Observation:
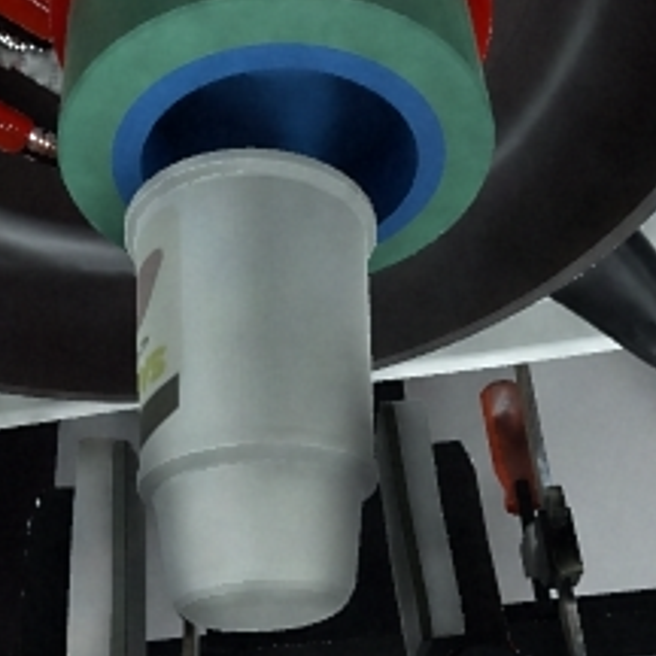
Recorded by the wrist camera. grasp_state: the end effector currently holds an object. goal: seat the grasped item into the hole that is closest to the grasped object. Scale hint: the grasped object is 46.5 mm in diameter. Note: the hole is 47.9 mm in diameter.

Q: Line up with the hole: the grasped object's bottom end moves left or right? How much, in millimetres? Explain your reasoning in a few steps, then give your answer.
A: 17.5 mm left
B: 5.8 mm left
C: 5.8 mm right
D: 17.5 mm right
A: Leading end at [252, 232], hole at [281, 174]
Gap along the axis ≈ 1.1 mm
Pushed straight in, it lands at [252, 227]
Its miss has a component of 32.3 px left
Scale that way ≈ 5.53 px/mm
Offset = 32.3 / 5.53 = 5.8 mm
Answer: C
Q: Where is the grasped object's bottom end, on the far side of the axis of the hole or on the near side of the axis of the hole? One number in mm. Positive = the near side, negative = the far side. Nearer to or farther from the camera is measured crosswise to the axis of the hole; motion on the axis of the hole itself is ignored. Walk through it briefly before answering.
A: Leading end at [252, 232], hole at [281, 174]
Gap along the axis ≈ 1.1 mm
Pushed straight in, it lands at [252, 227]
Its miss has a component of 51.4 px to the far side
Scale that way ≈ 3.53 px/mm
Offset = 51.4 / 3.53 = 14.6 mm
Answer: -14.6
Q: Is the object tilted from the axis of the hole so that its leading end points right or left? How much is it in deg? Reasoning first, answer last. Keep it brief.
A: Leading end at [252, 232]
50 mm back along its center line: [259, 483]
If it were straight, that would be at [264, 483]
The difference has a component of 4.4 px left
At about 6.23 px/mm, that's 4.4 / 6.23 = 0.7 mm
Its back end leans asin(0.7 / 50) = 1° that way, so its leading end points right
Answer: Right, 1 degree
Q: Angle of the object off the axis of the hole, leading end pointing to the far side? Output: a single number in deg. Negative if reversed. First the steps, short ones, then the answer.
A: Leading end at [252, 232]
50 mm back along its center line: [259, 483]
If it were straight, that would be at [264, 483]
The difference has a component of 0.1 px to the far side
At about 2.19 px/mm, that's 0.1 / 2.19 = 0.0 mm
Its back end leans asin(0.0 / 50) = 0° that way
Answer: 0
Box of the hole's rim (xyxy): [140, 68, 417, 255]
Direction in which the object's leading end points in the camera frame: [-0.07, -0.89, 0.46]
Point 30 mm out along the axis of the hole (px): [291, 322]
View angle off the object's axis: 53 degrees
